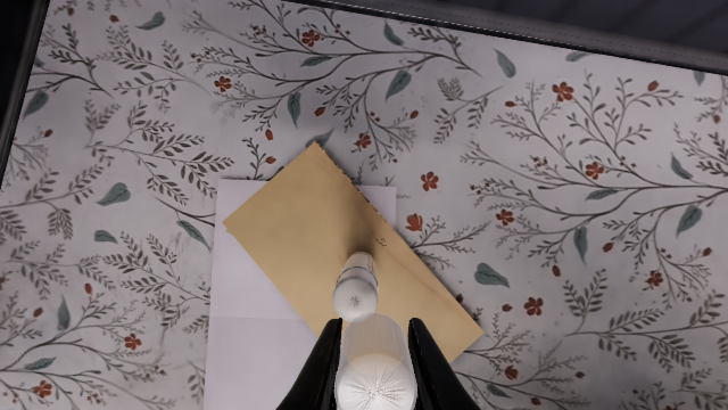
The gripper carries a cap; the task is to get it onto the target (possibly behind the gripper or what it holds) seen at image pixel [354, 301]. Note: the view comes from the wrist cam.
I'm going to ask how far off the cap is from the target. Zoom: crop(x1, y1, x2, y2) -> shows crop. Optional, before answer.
crop(320, 250, 480, 410)
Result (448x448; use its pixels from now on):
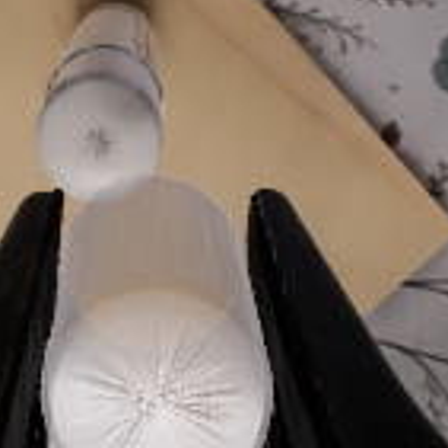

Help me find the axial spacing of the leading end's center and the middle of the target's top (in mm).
24.5 mm

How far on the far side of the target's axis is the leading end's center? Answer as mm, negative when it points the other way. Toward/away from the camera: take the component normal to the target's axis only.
8.1

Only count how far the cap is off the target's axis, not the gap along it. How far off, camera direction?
8.1 mm too far from the camera.

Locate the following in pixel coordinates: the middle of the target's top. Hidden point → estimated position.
(97, 142)

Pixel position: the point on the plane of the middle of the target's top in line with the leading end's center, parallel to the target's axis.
(149, 193)

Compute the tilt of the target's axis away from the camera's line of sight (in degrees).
18 degrees

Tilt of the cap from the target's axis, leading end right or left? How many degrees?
left, 1 degree

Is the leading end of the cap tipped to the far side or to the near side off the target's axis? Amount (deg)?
near side, 5 degrees

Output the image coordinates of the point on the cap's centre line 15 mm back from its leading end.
(154, 335)

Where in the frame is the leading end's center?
(151, 262)
